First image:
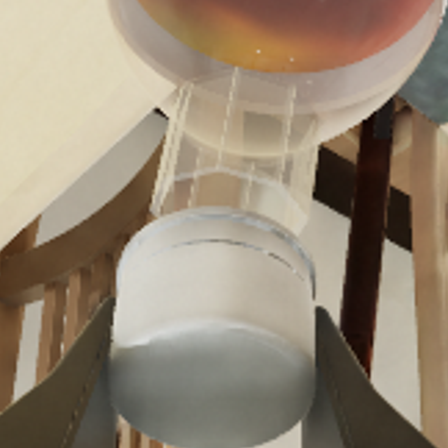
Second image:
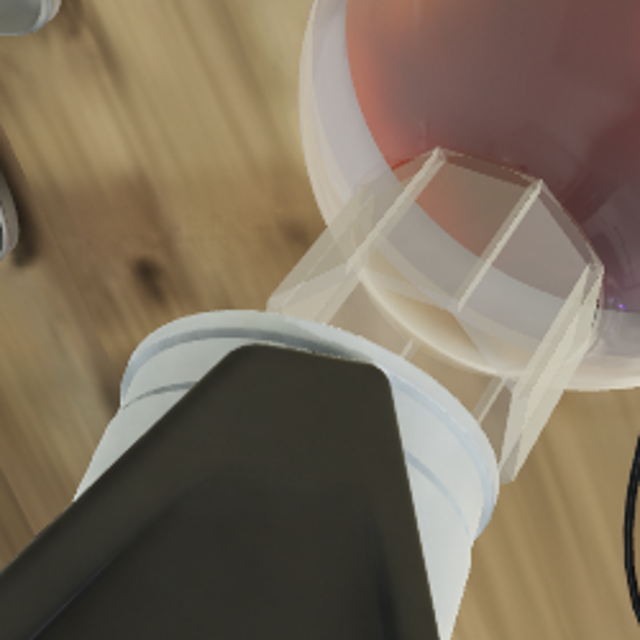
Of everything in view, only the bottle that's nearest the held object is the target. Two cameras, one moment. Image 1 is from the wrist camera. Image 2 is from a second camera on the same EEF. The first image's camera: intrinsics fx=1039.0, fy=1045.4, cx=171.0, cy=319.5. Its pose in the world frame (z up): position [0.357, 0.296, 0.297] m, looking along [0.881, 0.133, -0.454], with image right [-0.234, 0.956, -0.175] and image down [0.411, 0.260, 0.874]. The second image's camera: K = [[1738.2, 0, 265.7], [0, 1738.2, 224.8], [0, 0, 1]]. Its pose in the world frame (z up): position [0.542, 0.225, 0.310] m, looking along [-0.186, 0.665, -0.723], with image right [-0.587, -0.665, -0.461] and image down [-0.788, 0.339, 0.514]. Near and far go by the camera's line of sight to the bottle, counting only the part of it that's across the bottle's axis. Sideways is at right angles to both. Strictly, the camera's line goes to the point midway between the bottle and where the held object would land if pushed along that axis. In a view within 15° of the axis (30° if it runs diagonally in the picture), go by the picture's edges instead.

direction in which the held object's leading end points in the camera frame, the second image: [0.32, -0.73, 0.61]
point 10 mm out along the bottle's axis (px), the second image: [337, 460]
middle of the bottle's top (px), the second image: [387, 389]
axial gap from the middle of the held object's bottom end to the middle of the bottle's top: 10.3 mm
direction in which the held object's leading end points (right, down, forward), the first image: [0.05, -0.74, 0.67]
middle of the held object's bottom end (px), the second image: [309, 435]
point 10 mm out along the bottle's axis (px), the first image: [218, 268]
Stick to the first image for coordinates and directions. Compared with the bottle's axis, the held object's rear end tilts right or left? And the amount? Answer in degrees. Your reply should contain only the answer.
6 degrees right
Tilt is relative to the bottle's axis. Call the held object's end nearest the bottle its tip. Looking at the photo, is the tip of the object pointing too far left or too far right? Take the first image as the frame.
It's pointing too far left.
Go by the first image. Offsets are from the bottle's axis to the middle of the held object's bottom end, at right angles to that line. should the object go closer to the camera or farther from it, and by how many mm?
closer to the camera, 3.2 mm
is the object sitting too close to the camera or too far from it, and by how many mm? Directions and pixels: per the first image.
too far from the camera, 3.2 mm
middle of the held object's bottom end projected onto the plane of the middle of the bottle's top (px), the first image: [225, 226]
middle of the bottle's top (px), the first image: [228, 216]
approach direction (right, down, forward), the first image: [0.17, -0.87, 0.45]
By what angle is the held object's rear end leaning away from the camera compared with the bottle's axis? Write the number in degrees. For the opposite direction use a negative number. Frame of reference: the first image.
-15
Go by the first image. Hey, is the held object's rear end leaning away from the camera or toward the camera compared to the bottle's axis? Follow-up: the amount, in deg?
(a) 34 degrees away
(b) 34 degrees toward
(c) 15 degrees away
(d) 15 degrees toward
d
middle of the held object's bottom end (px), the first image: [216, 280]
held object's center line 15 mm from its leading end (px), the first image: [213, 351]
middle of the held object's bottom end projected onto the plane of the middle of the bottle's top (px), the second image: [362, 363]
